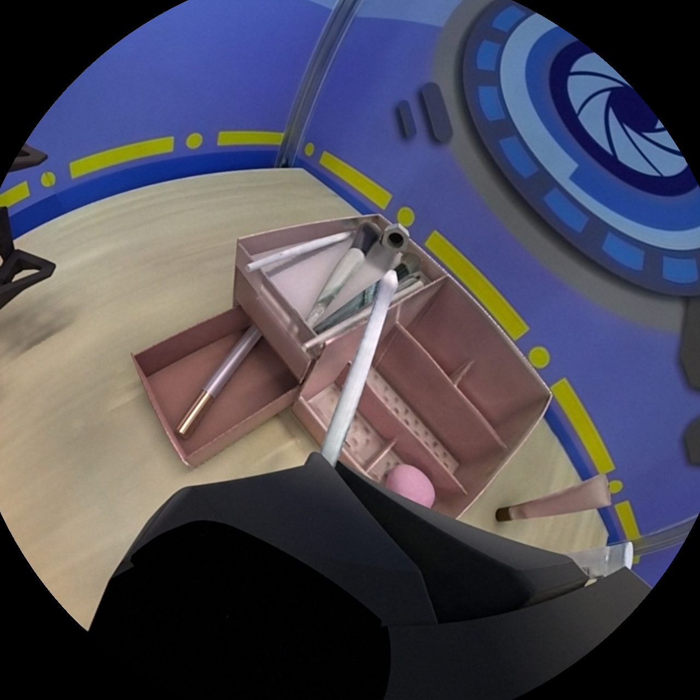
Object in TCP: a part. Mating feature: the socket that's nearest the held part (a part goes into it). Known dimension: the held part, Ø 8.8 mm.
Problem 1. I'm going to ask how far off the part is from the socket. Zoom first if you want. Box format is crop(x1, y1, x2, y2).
crop(320, 220, 440, 340)
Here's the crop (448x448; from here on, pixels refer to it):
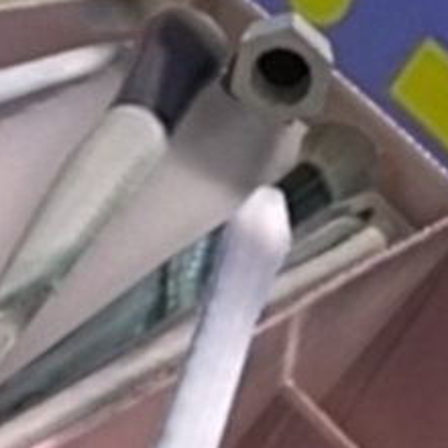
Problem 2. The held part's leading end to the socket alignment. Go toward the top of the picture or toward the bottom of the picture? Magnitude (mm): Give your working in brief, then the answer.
Leading end at (269, 196), socket at (281, 77)
Gap along the axis ≈ 94.6 mm
Pushed straight in, it lands at (284, 91)
Its miss has a component of 14.1 px toward the bottom of the picture
Scale that way ≈ 4.29 px/mm
Offset = 14.1 / 4.29 = 3.3 mm
Answer: 3.3 mm up
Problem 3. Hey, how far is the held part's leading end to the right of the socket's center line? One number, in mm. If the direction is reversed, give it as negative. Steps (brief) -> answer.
Leading end at (269, 196), socket at (281, 77)
Gap along the axis ≈ 94.6 mm
Pushed straight in, it lands at (284, 91)
Its miss has a component of 4.0 px to the right
Scale that way ≈ 4.44 px/mm
Offset = 4.0 / 4.44 = 0.9 mm
Answer: +0.9
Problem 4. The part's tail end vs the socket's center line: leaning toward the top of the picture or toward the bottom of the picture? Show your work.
Leading end at (269, 196)
30 mm back along its center line: (213, 361)
If it were straight, that would be at (259, 267)
The difference has a component of 109.1 px toward the bottom of the picture
At about 8.19 px/mm, that's 109.1 / 8.19 = 13.3 mm
Its tail end leans asin(13.3 / 30) = 26° that way, so its leading end points toward the top of the picture
Answer: Down
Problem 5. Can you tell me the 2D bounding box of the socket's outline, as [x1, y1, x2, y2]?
[249, 46, 312, 107]
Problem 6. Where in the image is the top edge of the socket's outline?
(282, 46)
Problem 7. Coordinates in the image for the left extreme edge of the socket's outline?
(249, 75)
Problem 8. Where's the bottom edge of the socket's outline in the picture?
(279, 107)
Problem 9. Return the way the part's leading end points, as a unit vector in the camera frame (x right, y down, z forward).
[0.31, -0.82, 0.48]
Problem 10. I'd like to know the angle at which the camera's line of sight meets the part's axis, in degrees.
43
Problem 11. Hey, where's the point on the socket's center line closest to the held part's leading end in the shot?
(264, 173)
